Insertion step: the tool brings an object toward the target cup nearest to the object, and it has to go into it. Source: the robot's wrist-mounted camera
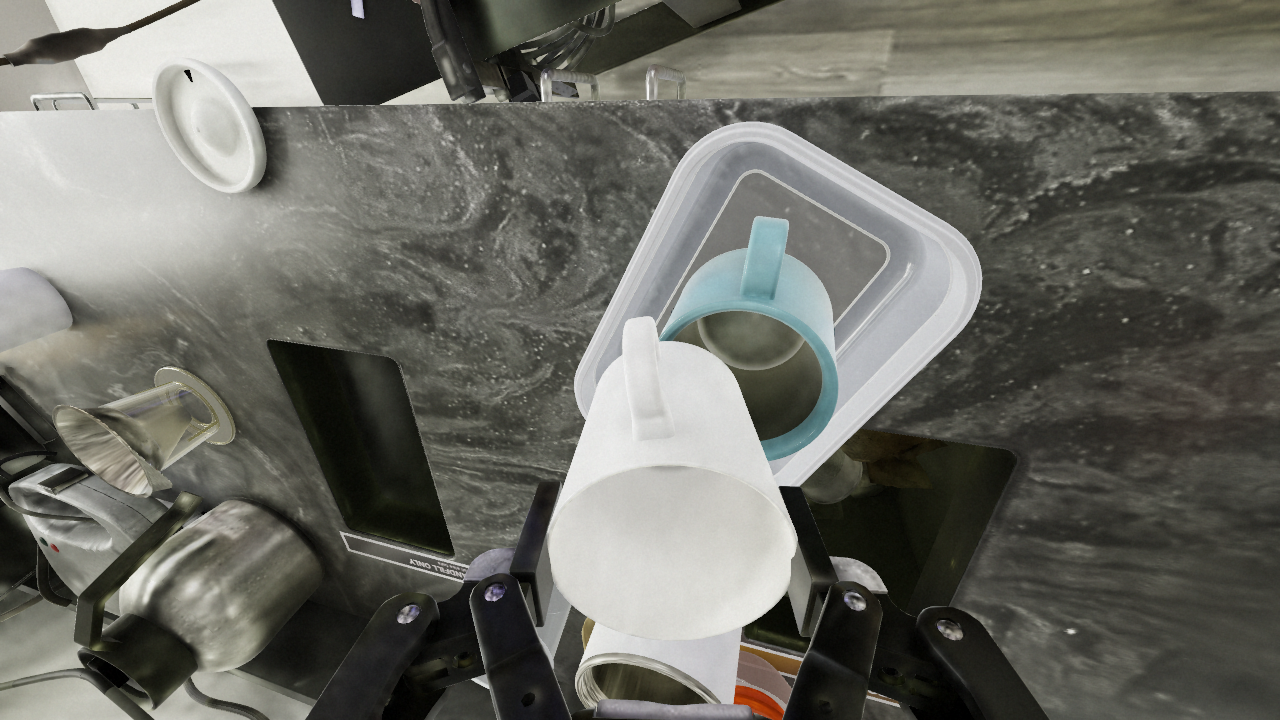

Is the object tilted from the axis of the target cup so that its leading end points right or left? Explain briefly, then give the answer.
Leading end at (667, 407)
50 mm back along its center line: (668, 484)
If it were straight, that would be at (634, 484)
The difference has a component of 32.7 px right
At about 2.86 px/mm, that's 32.7 / 2.86 = 11.4 mm
Its back end leans asin(11.4 / 50) = 13° that way, so its leading end points left
=> Left
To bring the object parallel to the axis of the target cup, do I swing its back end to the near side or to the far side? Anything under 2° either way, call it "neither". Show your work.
If it were straight, the object would be seen about 36° from end-on
It's seen about 32° from end-on
Its back end leans 36 - 32 = 4° to the near side, so its leading end points to the far side
=> Far side
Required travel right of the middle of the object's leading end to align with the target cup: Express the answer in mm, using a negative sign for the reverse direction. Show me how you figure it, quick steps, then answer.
Leading end at (667, 407), target cup at (737, 389)
Gap along the axis ≈ 8.7 mm
Pushed straight in, it lands at (671, 397)
Its miss has a component of 60.0 px left
Scale that way ≈ 2.26 px/mm
Offset = 60.0 / 2.26 = 26.5 mm
=> +26.5
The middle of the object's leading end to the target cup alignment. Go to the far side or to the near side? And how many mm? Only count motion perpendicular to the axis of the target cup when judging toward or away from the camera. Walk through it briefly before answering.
Leading end at (667, 407), target cup at (737, 389)
Gap along the axis ≈ 8.7 mm
Pushed straight in, it lands at (671, 397)
Its miss has a component of 27.1 px to the far side
Scale that way ≈ 1.87 px/mm
Offset = 27.1 / 1.87 = 14.5 mm
=> 14.5 mm to the near side
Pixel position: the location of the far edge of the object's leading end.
(652, 464)
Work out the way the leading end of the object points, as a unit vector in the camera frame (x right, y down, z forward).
[0.04, -0.45, 0.89]
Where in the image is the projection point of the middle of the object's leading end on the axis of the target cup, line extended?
(735, 400)
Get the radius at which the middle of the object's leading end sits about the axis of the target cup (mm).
30.2
